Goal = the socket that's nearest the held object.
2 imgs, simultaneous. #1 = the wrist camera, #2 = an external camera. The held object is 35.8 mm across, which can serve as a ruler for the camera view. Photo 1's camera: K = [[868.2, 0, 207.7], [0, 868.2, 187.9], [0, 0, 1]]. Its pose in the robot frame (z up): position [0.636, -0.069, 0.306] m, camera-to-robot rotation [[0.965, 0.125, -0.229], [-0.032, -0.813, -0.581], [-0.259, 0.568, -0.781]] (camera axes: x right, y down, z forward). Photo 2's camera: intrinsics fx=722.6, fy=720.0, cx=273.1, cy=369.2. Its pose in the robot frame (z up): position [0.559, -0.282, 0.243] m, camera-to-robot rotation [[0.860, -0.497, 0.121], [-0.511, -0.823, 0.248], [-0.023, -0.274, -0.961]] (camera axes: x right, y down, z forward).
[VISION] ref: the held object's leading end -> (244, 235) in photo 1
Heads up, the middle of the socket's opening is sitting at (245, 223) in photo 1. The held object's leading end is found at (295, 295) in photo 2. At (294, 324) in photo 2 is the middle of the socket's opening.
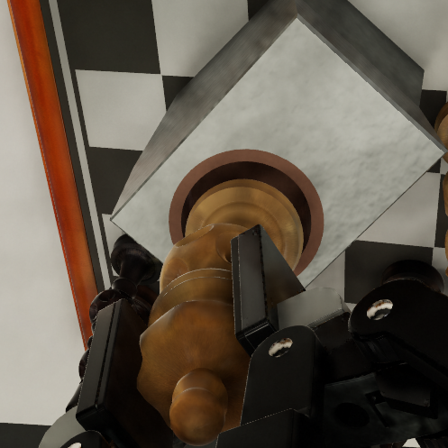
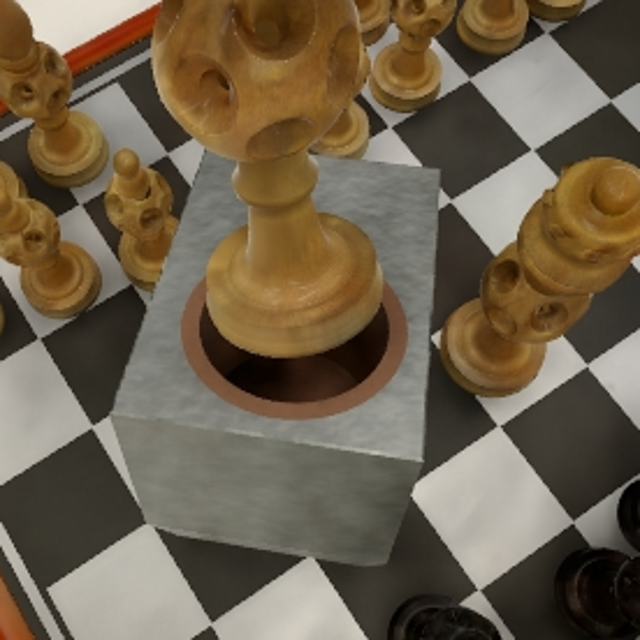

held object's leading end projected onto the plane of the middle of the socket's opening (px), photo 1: (245, 223)
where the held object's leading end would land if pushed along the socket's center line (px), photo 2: (294, 324)

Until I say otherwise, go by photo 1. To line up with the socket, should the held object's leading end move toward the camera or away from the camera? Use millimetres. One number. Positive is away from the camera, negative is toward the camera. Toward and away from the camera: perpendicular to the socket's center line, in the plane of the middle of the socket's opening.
-0.2
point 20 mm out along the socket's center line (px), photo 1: (244, 248)
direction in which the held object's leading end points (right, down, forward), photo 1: [0.15, -0.20, 0.97]
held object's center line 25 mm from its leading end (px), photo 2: (278, 196)

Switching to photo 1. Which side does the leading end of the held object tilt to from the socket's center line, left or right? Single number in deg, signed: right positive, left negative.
5

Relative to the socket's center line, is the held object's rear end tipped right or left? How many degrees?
5 degrees left
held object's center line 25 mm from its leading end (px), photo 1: (234, 258)
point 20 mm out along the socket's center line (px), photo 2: (297, 258)
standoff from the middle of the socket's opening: 9.5 mm

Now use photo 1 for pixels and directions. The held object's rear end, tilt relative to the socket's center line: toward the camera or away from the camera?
toward

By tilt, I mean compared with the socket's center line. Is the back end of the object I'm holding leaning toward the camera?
Yes.
